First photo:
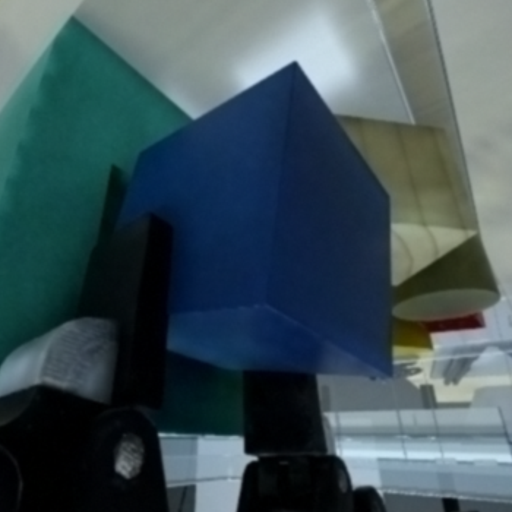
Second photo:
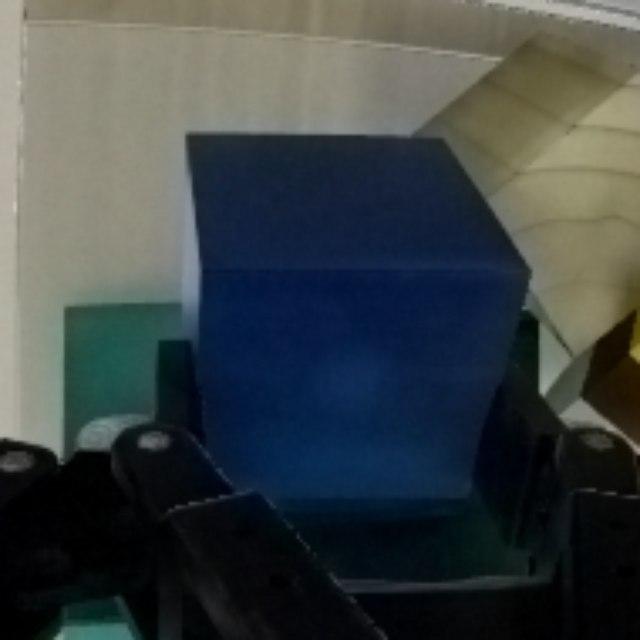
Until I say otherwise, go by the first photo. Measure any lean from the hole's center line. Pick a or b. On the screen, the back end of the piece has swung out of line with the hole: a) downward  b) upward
a
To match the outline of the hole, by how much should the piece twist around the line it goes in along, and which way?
Anticlockwise, 4°.
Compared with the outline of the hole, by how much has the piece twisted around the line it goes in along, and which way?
Clockwise, 4°.
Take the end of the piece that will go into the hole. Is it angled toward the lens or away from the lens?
Away from the lens
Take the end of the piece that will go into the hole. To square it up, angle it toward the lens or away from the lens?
Toward the lens
